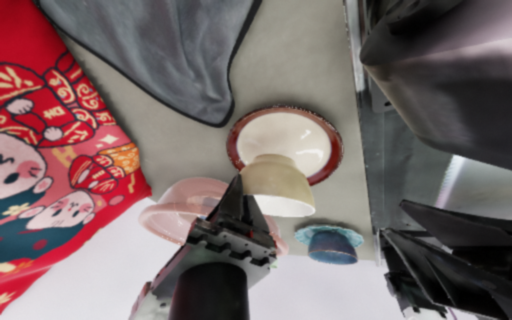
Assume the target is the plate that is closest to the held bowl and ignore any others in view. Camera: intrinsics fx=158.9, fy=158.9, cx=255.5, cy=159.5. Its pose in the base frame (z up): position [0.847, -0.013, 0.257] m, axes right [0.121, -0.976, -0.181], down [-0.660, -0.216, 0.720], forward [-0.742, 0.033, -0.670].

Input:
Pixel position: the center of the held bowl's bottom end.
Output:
x=273, y=165
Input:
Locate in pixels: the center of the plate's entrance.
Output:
x=280, y=158
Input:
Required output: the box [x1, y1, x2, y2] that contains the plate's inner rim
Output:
[228, 108, 341, 188]
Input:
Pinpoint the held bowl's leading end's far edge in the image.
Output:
x=272, y=173
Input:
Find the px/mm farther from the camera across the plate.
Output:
0.4
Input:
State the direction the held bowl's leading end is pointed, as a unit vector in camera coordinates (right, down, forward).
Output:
[0.14, -0.88, 0.46]
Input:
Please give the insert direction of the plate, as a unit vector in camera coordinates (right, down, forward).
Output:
[0.18, -0.72, 0.67]
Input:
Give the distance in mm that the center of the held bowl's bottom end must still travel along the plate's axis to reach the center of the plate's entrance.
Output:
Can't tell exactly from this far: roughly 15 to 45 mm. A closer look would settle it.
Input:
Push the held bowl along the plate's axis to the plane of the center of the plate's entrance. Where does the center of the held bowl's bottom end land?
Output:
x=276, y=148
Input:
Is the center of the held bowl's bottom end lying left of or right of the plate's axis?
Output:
Left
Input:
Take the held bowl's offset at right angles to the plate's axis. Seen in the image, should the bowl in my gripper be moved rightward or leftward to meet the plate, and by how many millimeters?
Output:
Rightward, 10.1 mm
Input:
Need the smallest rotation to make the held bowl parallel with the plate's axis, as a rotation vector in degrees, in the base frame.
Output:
[-4, 15, 0]
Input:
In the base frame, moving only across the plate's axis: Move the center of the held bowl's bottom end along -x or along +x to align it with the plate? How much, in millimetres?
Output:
Unclear from this view: somewhere between 23.0 mm -x and 12.0 mm -x. I'd look again from closer, or from another side.
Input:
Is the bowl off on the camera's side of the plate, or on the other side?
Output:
the camera's side
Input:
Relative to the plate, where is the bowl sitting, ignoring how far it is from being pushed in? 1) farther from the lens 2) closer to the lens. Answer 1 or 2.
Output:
2
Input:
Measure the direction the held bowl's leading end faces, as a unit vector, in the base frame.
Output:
[0.25, 0.07, -0.96]
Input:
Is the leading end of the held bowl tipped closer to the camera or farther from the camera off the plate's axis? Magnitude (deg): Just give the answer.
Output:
15° closer
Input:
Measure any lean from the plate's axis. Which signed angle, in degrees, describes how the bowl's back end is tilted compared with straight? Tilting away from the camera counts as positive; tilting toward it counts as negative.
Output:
+15°
